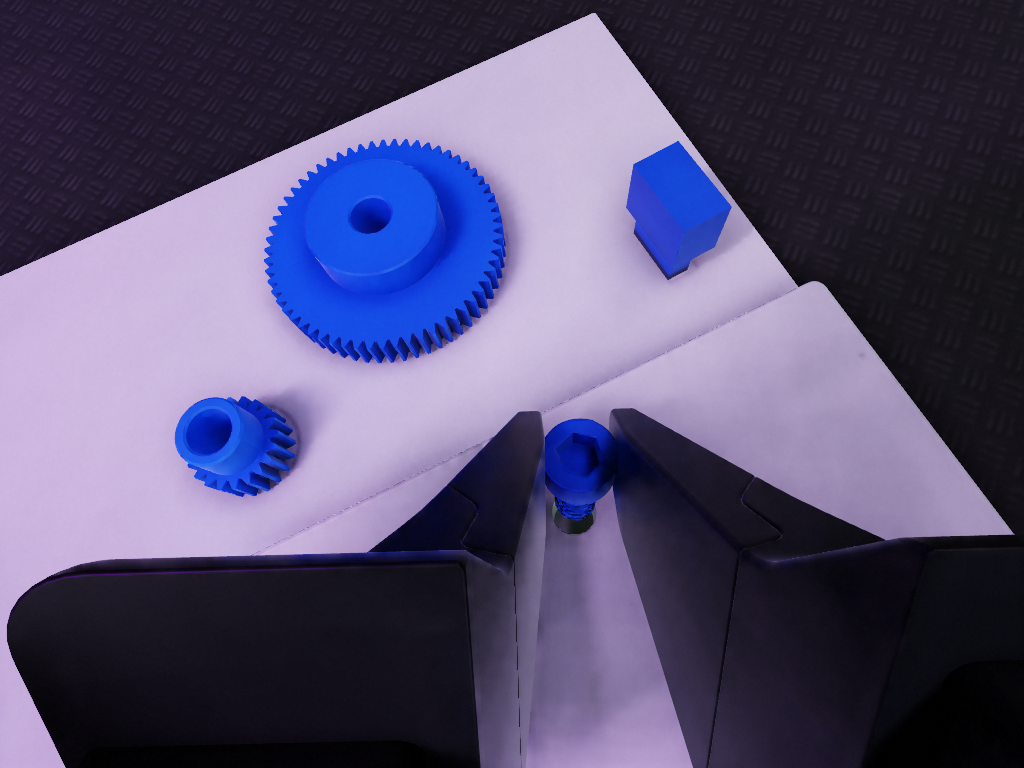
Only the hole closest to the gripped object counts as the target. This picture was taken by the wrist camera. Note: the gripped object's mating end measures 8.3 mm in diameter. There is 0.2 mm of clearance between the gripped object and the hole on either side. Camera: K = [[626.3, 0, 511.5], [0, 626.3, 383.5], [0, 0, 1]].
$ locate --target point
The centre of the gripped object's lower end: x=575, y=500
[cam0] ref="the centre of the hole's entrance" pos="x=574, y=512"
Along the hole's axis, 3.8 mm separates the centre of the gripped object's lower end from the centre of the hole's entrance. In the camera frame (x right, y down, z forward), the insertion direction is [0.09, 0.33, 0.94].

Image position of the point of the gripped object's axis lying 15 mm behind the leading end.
x=576, y=479
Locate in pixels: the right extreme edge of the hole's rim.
x=595, y=511
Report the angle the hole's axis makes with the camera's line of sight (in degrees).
8
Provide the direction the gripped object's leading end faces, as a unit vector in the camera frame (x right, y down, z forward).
[0.07, 0.43, 0.90]
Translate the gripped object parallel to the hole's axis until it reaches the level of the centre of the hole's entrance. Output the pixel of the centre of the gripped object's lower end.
x=574, y=503
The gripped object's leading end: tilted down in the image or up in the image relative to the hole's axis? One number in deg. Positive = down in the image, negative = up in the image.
6
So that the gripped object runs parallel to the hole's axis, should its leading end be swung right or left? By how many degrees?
1 deg right
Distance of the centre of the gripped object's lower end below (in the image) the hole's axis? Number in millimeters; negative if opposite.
-1.9
